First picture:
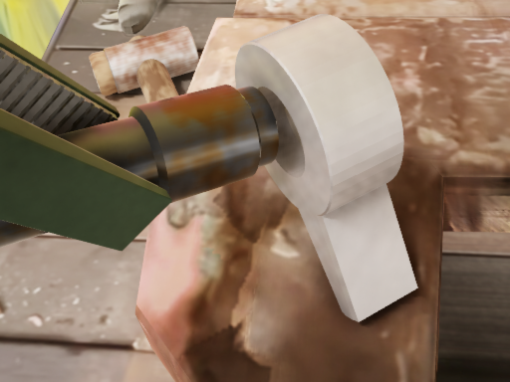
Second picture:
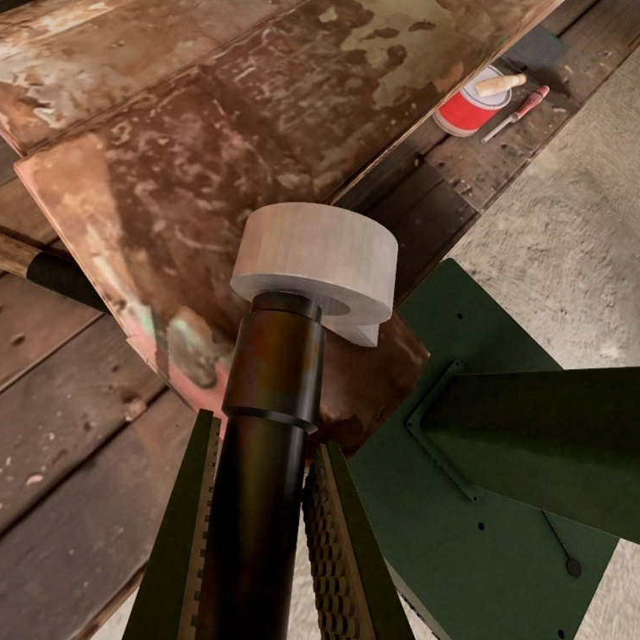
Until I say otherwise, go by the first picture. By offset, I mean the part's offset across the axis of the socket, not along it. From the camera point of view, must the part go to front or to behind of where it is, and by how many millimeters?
To front, 6.2 mm

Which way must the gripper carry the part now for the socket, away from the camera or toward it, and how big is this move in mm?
Toward the camera, 6.2 mm.

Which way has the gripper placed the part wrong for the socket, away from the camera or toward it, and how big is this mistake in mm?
Away from the camera, 6.2 mm.

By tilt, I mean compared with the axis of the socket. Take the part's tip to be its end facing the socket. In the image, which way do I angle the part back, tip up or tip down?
Tip up

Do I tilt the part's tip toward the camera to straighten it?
Yes.

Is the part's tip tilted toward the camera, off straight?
No.

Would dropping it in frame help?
Yes

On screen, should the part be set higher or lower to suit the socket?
lower
